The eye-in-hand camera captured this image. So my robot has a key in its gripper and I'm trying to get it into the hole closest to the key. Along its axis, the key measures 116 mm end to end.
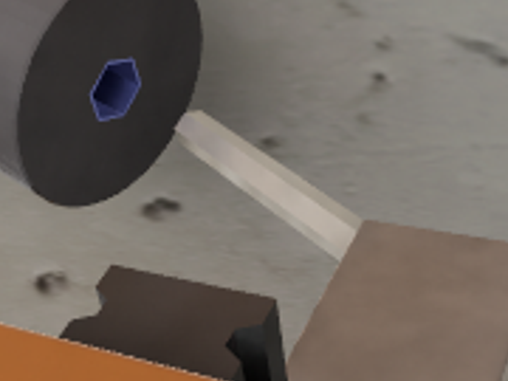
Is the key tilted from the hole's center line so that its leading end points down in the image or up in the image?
up

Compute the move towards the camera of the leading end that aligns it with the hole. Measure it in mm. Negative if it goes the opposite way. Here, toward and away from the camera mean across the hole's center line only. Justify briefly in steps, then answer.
Leading end at (190, 127), hole at (115, 89)
Gap along the axis ≈ 13.2 mm
Pushed straight in, it lands at (140, 102)
Its miss has a component of 27.3 px farther from the camera
Scale that way ≈ 3.19 px/mm
Offset = 27.3 / 3.19 = 8.6 mm
=> 8.6

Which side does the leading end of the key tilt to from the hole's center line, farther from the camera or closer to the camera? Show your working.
If it were straight, the key would be seen about 56° from end-on
It's seen about 42° from end-on
Its rear end leans 56 - 42 = 14° closer to the camera, so its leading end points farther from the camera
=> farther
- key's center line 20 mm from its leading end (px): (253, 170)
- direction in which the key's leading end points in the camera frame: [-0.46, -0.48, 0.74]
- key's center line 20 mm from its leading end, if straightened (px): (274, 168)
